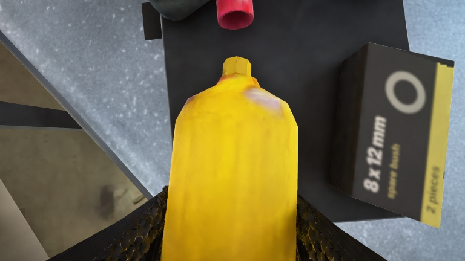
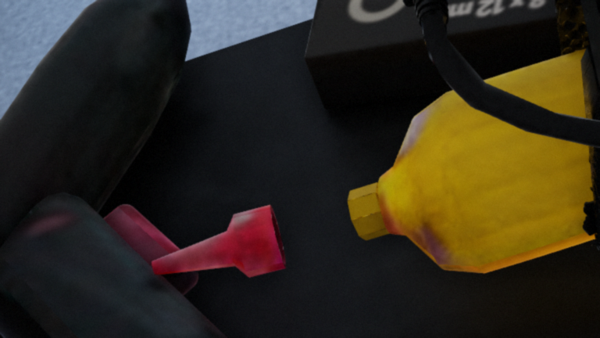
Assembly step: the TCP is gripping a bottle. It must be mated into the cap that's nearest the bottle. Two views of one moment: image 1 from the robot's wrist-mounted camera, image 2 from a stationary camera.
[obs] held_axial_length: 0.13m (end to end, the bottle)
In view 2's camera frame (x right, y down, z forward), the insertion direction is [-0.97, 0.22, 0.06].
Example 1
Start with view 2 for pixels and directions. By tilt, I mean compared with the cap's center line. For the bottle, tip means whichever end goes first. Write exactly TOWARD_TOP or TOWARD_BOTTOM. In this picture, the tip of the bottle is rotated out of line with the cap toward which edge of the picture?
TOWARD_BOTTOM

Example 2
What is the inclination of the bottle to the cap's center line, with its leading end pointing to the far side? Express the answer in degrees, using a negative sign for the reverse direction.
15

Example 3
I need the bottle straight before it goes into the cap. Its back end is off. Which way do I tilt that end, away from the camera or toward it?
Away from the camera.

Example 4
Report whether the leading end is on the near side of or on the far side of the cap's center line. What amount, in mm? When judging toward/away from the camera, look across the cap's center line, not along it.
2 mm to the near side

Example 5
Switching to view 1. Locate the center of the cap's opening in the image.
[235, 20]

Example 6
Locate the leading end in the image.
[237, 64]

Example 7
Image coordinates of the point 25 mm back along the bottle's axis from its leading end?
[234, 108]

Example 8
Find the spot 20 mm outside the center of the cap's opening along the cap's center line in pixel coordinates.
[237, 57]

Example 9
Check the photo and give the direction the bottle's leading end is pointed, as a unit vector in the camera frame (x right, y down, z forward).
[0.07, -0.98, 0.19]

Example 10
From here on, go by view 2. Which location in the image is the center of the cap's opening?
[277, 236]

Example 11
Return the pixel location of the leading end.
[358, 215]

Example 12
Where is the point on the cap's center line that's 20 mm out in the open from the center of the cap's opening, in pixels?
[343, 221]

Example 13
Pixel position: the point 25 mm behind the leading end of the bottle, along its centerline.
[437, 191]

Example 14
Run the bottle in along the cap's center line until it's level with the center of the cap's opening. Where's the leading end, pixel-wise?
[276, 234]

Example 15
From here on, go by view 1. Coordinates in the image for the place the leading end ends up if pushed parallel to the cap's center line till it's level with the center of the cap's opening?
[234, 18]
